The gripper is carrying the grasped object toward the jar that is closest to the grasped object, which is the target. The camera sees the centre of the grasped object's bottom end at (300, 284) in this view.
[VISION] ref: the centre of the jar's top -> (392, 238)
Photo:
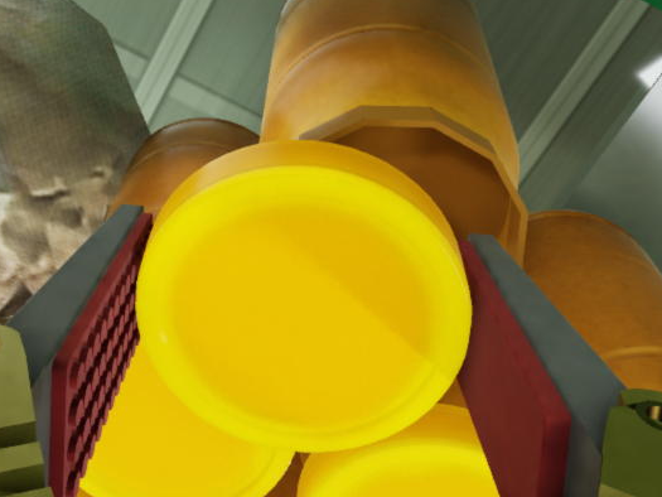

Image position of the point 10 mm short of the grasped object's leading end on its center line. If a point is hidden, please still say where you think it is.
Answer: (299, 319)
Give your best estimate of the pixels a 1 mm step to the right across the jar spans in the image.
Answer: 5.1
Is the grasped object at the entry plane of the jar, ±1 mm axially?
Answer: no
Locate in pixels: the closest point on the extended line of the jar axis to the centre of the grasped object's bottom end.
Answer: (400, 276)
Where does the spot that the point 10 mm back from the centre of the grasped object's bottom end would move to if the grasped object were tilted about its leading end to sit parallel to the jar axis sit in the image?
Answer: (300, 319)
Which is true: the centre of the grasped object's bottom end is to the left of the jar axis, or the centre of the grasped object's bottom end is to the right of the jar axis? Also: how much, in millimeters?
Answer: 18.3 mm left
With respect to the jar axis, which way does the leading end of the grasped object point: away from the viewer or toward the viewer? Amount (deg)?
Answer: 1 degree toward
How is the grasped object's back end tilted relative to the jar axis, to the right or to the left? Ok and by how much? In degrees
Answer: 1 degree left
